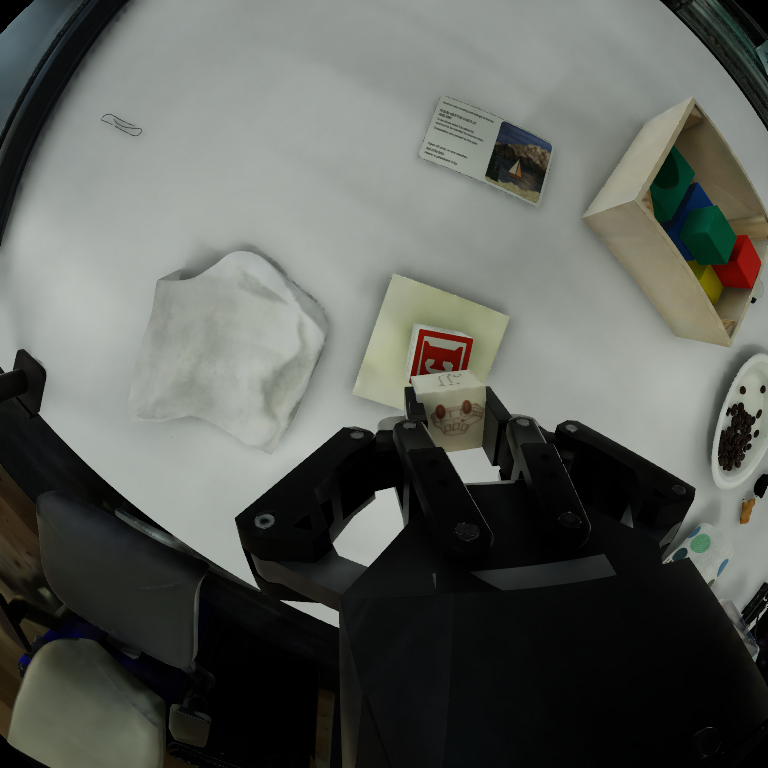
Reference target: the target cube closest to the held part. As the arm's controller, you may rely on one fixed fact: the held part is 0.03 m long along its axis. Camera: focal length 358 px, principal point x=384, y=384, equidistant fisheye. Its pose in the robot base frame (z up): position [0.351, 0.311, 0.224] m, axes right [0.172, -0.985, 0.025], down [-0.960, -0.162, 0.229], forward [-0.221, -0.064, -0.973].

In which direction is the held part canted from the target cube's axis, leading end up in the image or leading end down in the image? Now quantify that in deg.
Up, 1.2°
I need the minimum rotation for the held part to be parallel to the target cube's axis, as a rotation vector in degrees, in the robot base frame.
[1, 1, 0]
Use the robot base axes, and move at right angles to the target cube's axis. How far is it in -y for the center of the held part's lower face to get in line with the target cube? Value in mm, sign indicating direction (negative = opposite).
-3.0
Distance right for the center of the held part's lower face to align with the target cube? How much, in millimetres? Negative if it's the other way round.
0.3
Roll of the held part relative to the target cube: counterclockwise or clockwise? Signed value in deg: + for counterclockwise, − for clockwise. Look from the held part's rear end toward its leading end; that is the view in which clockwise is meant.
17.0
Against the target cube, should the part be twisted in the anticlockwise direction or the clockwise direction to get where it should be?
clockwise
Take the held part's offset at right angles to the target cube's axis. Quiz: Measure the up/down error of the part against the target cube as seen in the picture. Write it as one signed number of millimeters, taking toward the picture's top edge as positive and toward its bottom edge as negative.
-19.0 mm
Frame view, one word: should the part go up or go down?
up
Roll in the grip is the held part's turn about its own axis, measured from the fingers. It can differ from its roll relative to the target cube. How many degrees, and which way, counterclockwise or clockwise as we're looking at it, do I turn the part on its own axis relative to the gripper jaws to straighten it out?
6.7 degrees clockwise
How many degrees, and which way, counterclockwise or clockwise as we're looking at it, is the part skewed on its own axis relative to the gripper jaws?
6.7 degrees counterclockwise
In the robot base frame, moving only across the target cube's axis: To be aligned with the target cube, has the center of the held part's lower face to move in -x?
No
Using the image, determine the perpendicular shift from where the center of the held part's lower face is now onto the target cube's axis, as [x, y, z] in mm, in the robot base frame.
[18.7, 3.0, 0.0]
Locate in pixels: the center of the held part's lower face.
x=442, y=400
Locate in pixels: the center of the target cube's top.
x=441, y=361
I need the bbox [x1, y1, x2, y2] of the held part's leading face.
[410, 369, 471, 430]
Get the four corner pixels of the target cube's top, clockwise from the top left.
x=419, y=327, x=474, y=338, x=462, y=392, x=408, y=383
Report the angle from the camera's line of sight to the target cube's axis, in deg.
14.3°
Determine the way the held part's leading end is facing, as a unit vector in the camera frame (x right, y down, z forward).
[-0.01, -0.25, 0.97]
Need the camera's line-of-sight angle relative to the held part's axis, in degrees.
19.5°
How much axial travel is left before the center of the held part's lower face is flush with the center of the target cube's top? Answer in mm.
Can't tell exactly when looking along the axis: probably 3 to 23 mm. A side view would help.
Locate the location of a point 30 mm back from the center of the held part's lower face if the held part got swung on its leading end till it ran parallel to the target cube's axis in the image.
x=454, y=419
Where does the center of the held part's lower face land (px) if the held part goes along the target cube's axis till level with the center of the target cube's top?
x=439, y=396
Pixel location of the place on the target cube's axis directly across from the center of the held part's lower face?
x=444, y=363
